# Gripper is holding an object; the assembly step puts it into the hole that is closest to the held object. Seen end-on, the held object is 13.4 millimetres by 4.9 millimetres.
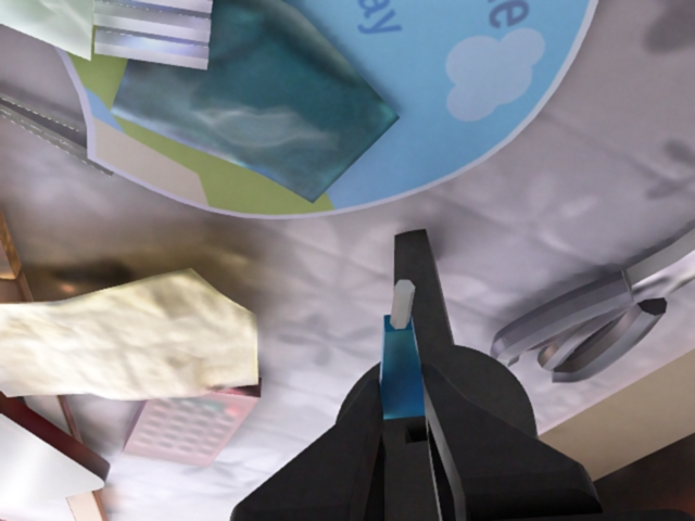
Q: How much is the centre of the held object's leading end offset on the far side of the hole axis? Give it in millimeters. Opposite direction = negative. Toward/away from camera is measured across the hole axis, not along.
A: -7.1
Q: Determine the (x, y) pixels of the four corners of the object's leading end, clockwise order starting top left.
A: (378, 403), (427, 401), (429, 417), (378, 419)
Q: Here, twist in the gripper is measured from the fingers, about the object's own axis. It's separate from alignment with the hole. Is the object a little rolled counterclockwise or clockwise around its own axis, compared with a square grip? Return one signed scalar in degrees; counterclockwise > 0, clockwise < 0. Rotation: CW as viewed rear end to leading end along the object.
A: -1
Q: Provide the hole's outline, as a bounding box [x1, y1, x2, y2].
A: [403, 414, 457, 443]
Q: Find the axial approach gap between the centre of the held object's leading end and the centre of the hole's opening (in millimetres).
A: 27.1
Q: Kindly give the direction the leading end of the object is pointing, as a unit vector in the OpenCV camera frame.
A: [0.08, 0.66, 0.74]
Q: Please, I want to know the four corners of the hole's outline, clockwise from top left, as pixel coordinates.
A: (403, 422), (454, 414), (457, 436), (405, 443)
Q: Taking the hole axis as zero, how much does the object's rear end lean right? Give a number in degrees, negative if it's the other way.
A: +11
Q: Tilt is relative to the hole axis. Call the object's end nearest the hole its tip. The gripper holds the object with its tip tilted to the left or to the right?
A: The tip is tilted to the left.
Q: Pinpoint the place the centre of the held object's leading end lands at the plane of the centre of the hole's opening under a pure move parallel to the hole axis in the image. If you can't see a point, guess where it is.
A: (423, 455)
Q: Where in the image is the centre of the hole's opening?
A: (430, 428)
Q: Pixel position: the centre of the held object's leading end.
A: (403, 410)
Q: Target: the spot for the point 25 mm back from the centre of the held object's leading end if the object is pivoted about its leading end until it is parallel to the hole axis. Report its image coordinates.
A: (380, 361)
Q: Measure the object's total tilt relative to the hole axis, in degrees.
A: 12
